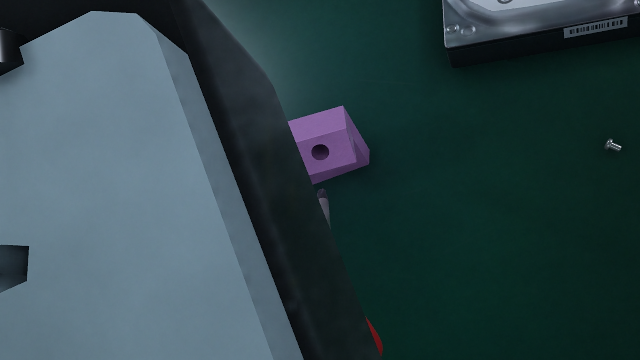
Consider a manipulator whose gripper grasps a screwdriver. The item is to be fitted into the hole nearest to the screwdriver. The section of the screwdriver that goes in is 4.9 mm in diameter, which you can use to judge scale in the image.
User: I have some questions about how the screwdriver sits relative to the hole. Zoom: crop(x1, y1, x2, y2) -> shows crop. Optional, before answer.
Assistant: crop(270, 130, 370, 230)
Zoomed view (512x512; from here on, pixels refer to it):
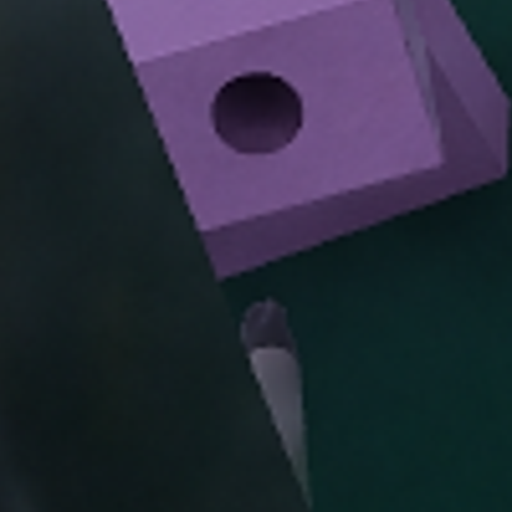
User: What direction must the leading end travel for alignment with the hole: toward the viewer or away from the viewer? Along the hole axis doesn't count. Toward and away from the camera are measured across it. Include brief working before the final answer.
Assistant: Leading end at (266, 306), hole at (257, 114)
Gap along the axis ≈ 21.9 mm
Pushed straight in, it lands at (259, 190)
Its miss has a component of 76.3 px away from the viewer
Scale that way ≈ 9.96 px/mm
Offset = 76.3 / 9.96 = 7.7 mm
Answer: Toward
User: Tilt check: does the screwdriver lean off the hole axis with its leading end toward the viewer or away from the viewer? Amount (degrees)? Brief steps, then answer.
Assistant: If it were straight, the screwdriver would be seen about 29° from end-on
It's seen about 23° from end-on
Its rear end leans 29 - 23 = 6° toward the viewer, so its leading end points away from the viewer
Answer: 6 degrees away
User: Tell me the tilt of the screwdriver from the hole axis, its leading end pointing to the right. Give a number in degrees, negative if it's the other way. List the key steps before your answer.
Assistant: Leading end at (266, 306)
10 mm back along its center line: (267, 353)
If it were straight, that would be at (269, 364)
The difference has a component of 1.0 px to the left
At about 12.18 px/mm, that's 1.0 / 12.18 = 0.1 mm
Its rear end leans asin(0.1 / 10) = 1° that way, so its leading end points to the right
Answer: +1
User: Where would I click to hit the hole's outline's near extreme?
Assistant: (254, 71)
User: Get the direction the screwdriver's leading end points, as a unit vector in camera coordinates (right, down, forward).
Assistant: [-0.01, -0.38, 0.93]
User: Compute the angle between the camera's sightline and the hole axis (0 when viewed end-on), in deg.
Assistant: 25
